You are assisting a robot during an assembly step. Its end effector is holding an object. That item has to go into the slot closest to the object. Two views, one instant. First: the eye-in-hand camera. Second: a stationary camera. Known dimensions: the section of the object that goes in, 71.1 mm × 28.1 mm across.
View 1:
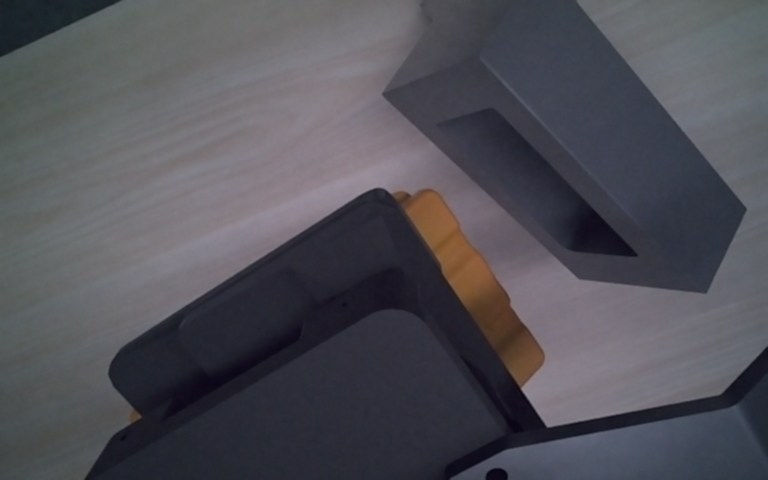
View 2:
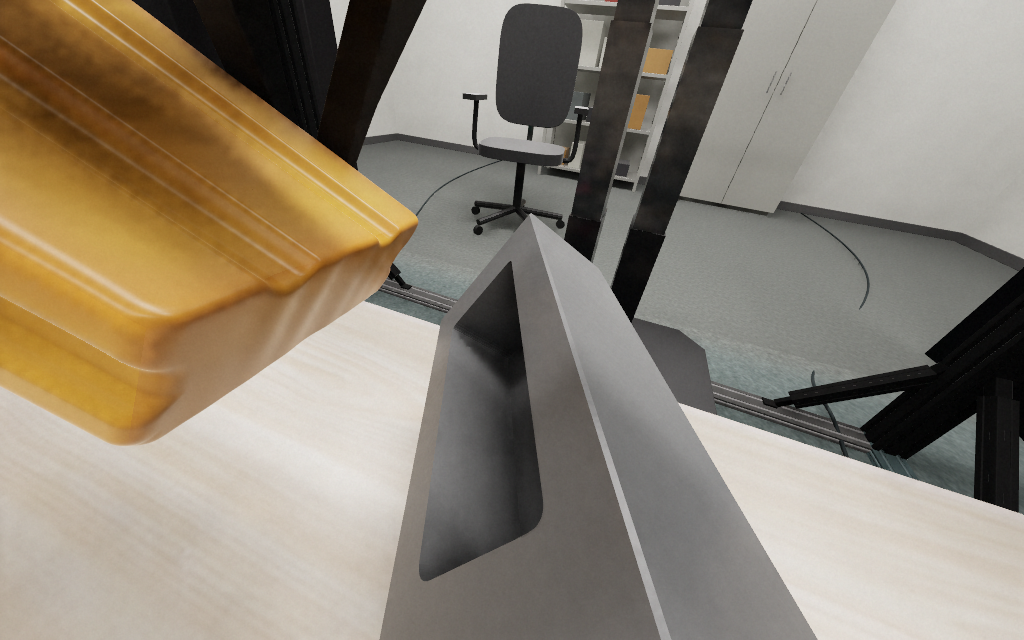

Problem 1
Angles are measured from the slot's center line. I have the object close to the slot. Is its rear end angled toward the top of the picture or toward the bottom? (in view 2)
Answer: Top
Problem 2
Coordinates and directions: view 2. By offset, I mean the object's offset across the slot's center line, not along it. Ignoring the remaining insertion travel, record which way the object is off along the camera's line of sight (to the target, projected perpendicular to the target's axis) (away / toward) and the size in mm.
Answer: Away, 4.1 mm
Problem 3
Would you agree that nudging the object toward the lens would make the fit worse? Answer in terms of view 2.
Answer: No
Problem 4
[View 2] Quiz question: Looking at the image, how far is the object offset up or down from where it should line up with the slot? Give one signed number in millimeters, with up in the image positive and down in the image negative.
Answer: +1.0 mm
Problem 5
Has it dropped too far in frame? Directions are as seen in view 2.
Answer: No
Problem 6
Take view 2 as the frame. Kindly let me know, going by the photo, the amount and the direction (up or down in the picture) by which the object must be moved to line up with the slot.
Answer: Down, 1.0 mm
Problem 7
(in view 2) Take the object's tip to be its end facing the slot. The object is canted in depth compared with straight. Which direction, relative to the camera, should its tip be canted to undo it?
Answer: Away from the camera
